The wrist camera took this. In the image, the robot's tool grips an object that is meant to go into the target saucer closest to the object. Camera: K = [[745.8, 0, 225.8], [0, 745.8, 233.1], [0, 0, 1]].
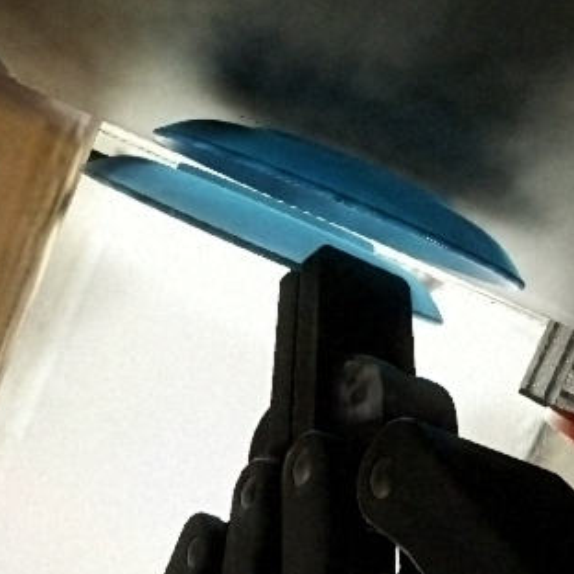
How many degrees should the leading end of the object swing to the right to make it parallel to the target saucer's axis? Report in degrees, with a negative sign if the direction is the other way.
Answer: 0.0
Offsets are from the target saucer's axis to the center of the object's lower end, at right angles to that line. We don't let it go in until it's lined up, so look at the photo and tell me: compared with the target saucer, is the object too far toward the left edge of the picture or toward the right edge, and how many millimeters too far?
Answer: Toward the left edge, 13.5 mm
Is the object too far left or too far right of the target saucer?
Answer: left
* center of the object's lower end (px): (276, 203)
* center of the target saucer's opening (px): (330, 212)
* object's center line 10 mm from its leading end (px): (261, 239)
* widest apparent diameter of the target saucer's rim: 380 px
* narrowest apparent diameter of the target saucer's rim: 23 px
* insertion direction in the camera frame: [0.39, -0.92, -0.02]
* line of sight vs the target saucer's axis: 86.7 degrees
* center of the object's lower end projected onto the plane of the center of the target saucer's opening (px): (281, 191)
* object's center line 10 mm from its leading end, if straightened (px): (261, 239)
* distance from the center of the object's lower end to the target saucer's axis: 13.5 mm
